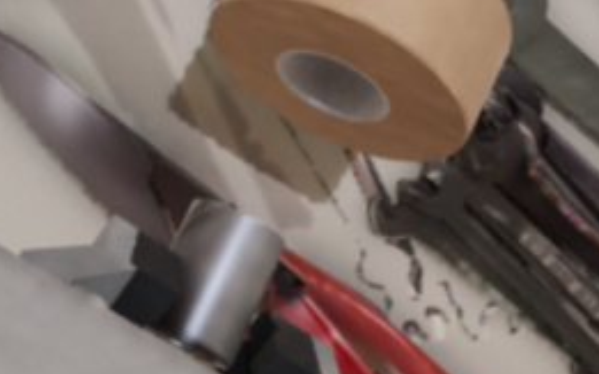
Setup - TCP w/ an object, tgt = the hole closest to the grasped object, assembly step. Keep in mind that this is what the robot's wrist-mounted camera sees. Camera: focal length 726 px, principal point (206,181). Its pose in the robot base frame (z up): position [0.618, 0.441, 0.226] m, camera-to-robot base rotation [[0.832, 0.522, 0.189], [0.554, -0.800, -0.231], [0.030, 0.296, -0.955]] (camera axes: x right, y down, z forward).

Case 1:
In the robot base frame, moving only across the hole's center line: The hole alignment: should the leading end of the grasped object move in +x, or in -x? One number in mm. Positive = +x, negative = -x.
3
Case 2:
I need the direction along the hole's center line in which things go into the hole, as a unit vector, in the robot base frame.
[0.00, 0.88, -0.47]
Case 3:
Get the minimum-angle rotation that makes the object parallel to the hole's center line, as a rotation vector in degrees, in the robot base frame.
[1, -1, -3]
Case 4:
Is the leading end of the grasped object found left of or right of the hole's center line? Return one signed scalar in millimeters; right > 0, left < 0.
-3
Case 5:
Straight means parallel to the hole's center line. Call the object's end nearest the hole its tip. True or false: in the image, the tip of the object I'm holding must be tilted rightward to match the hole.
True
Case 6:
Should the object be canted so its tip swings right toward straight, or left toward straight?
Right
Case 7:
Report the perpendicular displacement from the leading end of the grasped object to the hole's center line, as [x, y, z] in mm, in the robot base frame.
[3.2, 0.5, 1.0]
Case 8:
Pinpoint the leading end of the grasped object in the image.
(239,222)
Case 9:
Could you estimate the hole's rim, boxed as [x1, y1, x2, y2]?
[280, 52, 384, 119]
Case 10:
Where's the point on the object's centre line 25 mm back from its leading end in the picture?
(184,339)
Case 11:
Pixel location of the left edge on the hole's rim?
(279,61)
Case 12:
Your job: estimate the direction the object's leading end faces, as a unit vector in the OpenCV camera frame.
[0.43, -0.87, 0.25]
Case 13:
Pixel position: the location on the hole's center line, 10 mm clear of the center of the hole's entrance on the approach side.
(309,127)
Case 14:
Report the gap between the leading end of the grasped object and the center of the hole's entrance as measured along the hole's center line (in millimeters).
34 mm
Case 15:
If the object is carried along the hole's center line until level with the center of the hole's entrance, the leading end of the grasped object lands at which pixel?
(316,80)
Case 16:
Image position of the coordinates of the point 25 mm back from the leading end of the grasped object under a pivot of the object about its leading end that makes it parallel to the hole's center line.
(177,335)
